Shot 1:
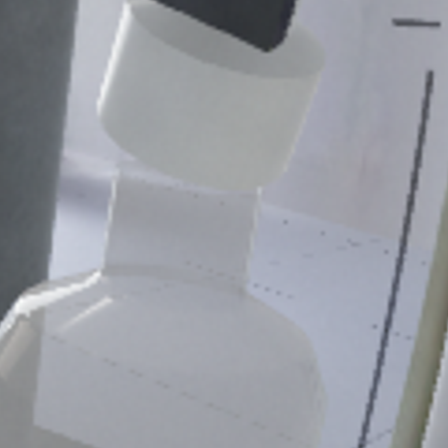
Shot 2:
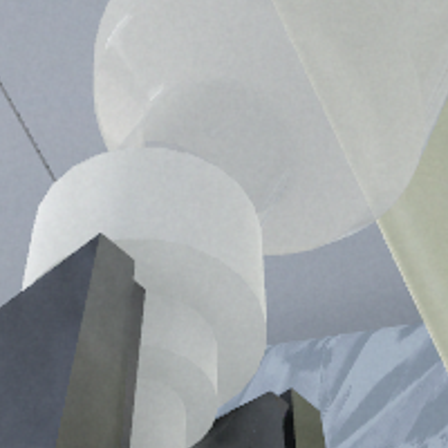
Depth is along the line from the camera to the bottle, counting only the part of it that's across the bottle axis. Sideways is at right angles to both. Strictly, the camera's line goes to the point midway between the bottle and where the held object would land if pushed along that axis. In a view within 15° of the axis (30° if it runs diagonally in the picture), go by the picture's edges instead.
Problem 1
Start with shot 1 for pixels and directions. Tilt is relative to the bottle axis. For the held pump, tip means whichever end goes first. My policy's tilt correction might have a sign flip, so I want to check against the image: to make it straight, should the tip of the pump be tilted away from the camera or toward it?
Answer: The tip should be tilted toward the camera.
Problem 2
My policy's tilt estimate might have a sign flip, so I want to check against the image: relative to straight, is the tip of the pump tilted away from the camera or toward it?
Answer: The tip is tilted away from the camera.
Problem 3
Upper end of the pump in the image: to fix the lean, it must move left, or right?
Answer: left
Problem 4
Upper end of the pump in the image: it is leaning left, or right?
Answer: right
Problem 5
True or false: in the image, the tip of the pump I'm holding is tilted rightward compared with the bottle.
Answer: False
